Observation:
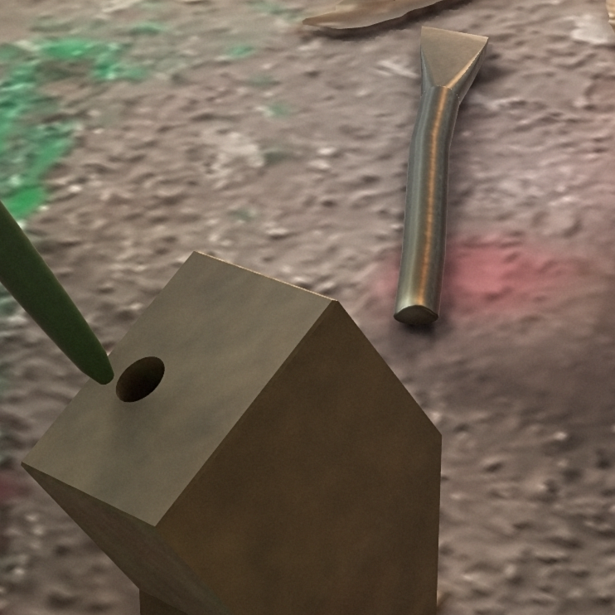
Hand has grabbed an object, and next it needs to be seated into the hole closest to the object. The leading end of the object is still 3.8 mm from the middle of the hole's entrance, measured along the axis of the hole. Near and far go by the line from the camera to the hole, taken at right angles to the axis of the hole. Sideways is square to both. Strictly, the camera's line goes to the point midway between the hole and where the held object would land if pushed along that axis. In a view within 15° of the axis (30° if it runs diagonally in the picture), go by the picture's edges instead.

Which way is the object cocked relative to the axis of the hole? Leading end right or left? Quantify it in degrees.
3° left
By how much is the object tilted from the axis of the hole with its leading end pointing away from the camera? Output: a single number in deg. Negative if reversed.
6
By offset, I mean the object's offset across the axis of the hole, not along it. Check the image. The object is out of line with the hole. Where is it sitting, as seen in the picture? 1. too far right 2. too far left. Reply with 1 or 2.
2
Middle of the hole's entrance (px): (140, 379)
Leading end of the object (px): (106, 377)
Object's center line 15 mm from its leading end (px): (64, 324)
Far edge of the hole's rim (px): (128, 366)
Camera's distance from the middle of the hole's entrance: 43.7 cm
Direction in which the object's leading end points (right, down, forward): [0.35, 0.65, 0.67]
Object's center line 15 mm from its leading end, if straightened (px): (57, 322)
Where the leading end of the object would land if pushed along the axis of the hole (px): (117, 390)
